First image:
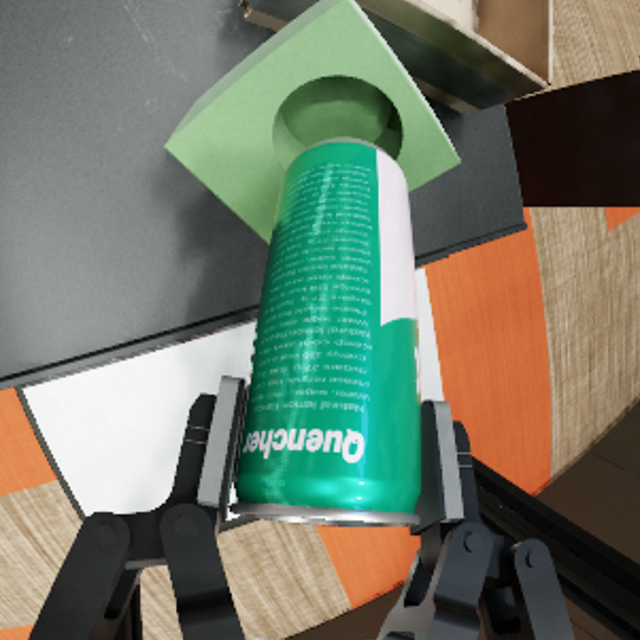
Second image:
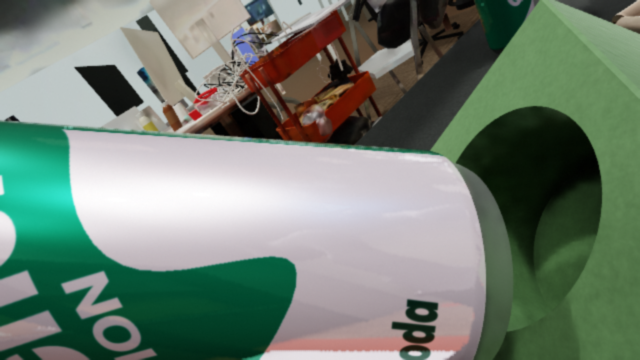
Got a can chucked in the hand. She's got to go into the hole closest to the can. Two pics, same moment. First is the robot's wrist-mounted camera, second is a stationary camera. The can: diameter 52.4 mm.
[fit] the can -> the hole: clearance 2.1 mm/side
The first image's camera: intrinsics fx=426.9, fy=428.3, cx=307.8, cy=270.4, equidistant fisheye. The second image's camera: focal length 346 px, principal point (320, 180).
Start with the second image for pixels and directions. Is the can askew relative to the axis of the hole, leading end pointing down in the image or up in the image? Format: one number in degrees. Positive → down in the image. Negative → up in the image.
-12

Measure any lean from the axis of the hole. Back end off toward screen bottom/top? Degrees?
Toward screen bottom, 12°

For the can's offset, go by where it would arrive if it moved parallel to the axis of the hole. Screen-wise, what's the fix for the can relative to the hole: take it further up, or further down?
Take it further up on the screen.

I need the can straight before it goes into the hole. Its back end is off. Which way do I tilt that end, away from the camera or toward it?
Toward the camera.

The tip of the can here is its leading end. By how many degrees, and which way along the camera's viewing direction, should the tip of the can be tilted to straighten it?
2° away from the camera

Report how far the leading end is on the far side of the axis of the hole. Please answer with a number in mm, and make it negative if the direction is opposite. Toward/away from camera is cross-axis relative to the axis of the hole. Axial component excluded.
-4.0

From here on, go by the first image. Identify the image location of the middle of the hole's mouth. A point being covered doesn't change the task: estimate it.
(337, 137)

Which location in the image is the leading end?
(344, 179)

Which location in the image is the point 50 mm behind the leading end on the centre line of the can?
(340, 276)

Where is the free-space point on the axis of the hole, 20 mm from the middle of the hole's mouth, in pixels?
(338, 159)

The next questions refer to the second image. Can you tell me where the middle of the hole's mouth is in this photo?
(493, 213)

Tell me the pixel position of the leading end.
(450, 262)

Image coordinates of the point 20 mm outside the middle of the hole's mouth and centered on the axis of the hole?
(423, 194)

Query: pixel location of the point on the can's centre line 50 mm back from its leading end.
(236, 255)

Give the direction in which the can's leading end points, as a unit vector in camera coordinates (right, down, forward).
[0.99, 0.06, 0.12]

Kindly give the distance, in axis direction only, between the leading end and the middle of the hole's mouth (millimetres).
11.2 mm

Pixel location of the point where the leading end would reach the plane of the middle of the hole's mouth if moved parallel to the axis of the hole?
(490, 272)

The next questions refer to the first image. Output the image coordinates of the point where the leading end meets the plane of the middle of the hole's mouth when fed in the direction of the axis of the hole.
(344, 167)

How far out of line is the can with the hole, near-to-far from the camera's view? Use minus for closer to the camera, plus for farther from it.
+14.7 mm

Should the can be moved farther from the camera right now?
No
